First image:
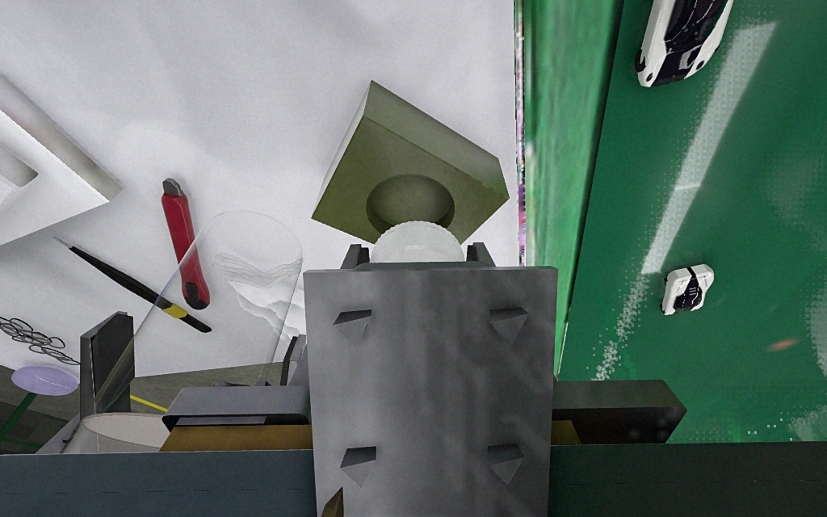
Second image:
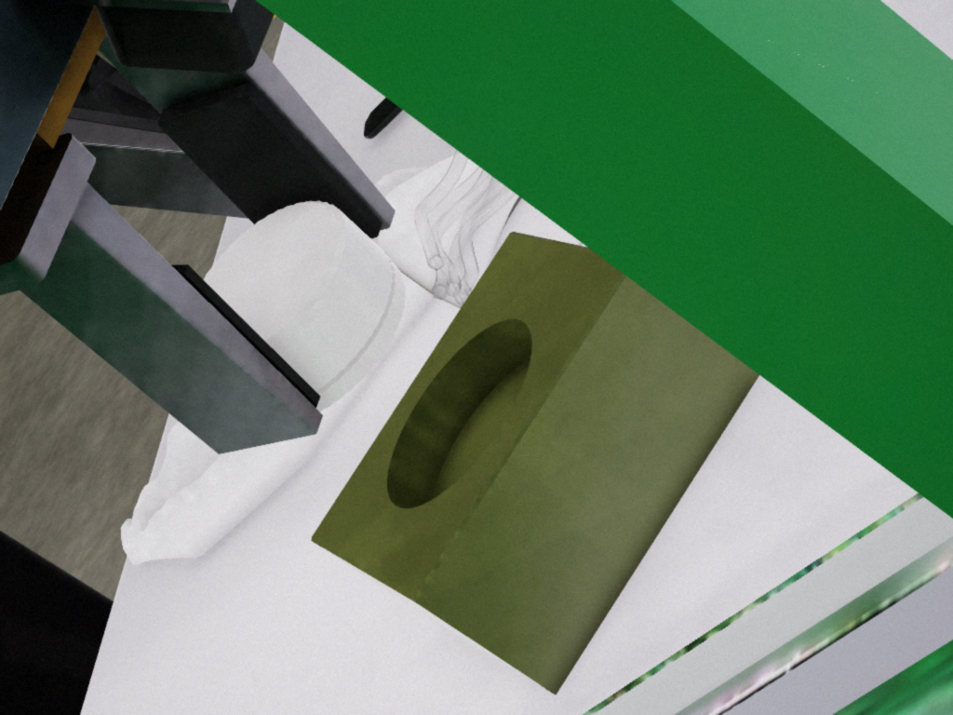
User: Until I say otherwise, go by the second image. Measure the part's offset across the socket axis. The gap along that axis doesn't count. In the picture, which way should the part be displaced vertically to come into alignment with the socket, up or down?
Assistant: Up

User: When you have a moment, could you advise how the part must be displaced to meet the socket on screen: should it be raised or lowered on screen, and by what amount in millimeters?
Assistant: Raised, 3.2 mm

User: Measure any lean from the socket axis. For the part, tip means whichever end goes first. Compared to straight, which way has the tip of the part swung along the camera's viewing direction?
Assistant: Away from the camera

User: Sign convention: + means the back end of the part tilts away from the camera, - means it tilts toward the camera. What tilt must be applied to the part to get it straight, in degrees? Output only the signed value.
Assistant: +12

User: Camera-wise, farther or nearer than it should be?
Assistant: Nearer

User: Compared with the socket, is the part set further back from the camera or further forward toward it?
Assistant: Further forward

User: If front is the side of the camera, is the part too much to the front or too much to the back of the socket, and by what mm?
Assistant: Too much to the front, 1.5 mm.

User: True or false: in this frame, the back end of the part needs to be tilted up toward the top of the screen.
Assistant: False
